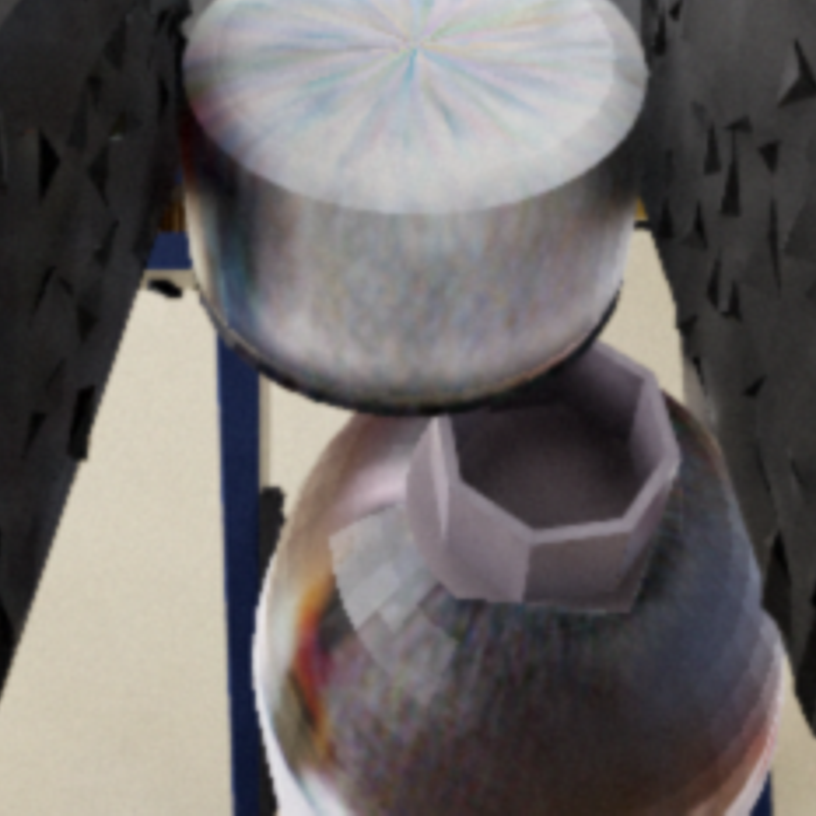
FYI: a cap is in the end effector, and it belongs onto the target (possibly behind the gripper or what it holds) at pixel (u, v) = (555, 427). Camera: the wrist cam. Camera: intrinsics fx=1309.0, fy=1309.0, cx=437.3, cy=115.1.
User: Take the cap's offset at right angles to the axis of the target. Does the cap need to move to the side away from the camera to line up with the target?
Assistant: Yes

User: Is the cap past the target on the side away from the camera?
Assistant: No

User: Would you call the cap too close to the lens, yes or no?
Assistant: Yes

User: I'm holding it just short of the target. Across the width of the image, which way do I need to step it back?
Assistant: To the right.

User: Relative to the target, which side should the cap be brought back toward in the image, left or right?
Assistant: Right

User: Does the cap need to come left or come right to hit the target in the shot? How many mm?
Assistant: Right, 14.5 mm

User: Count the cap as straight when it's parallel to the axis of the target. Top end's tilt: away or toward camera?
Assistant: away

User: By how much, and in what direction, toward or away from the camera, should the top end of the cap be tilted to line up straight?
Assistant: 8° toward the camera

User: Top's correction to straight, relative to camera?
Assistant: 8° toward the camera.
